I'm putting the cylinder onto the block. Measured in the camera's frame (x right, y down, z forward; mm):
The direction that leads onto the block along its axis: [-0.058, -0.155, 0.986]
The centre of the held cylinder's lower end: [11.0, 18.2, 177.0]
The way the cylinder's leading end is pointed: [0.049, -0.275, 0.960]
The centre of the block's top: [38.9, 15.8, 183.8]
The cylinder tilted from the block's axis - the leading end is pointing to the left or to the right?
Right
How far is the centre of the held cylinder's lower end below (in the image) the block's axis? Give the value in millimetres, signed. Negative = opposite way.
+1
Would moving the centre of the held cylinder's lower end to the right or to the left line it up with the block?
Right
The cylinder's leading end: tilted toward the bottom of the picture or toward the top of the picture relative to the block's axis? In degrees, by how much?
7 deg up
